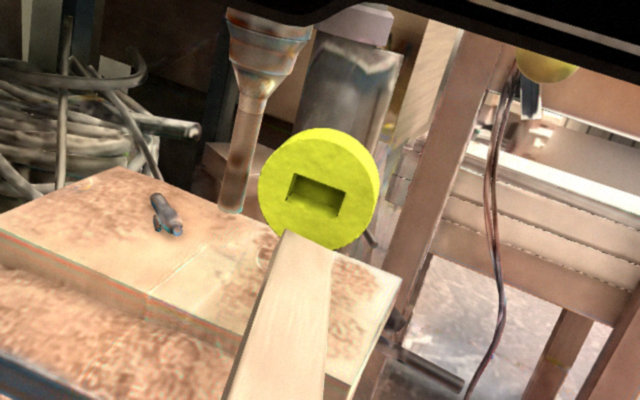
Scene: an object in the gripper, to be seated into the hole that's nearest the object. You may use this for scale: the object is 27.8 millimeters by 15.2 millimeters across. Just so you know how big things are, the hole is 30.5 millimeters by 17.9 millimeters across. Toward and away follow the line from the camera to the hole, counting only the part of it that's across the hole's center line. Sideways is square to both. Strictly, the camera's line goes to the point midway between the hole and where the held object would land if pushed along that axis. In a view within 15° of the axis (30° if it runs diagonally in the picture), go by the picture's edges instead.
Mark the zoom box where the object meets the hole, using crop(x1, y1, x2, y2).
crop(160, 100, 440, 380)
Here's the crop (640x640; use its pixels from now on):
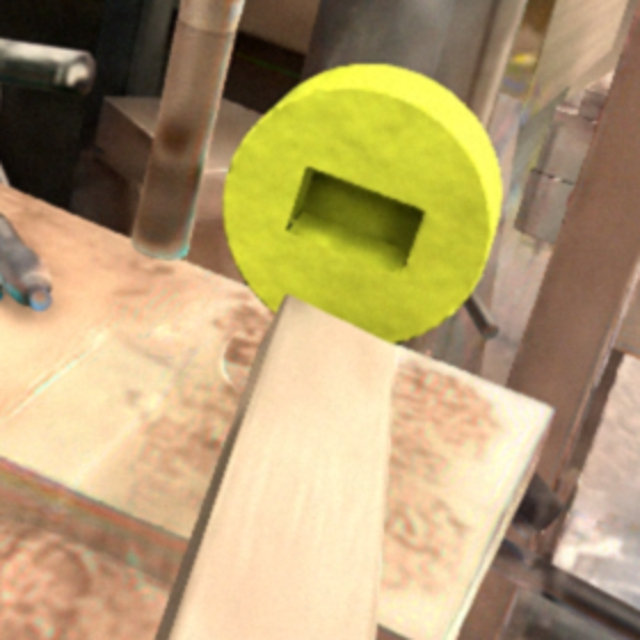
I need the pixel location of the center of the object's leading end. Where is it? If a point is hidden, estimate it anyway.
(328, 348)
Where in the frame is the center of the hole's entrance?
(354, 221)
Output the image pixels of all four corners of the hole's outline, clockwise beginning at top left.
(306, 165), (425, 210), (401, 275), (285, 231)
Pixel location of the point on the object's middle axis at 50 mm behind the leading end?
(307, 444)
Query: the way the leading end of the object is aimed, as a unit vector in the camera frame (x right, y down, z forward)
[0.05, -0.27, 0.96]
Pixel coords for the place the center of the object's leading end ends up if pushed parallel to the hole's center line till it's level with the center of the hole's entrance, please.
(357, 291)
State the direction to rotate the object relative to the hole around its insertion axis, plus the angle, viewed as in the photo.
counterclockwise, 7.5°
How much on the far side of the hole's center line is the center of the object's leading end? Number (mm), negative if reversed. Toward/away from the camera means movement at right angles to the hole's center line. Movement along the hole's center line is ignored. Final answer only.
15.8
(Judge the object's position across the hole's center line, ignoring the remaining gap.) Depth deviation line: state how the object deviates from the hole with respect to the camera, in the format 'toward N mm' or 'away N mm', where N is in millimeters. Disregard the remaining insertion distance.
away 15.8 mm
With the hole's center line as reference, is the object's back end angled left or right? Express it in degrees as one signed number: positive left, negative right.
-5.5
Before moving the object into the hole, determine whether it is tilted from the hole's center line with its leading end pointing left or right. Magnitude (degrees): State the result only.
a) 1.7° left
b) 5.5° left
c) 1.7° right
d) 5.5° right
b
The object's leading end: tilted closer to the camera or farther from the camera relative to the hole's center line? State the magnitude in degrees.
Farther, 6.5°
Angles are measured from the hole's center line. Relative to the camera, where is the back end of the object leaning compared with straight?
Toward the camera
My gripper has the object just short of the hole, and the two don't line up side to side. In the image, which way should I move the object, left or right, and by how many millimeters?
Left, 9.3 mm
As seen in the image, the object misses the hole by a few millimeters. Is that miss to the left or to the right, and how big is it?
To the right, 9.3 mm
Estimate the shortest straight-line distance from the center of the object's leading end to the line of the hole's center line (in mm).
18.4 mm
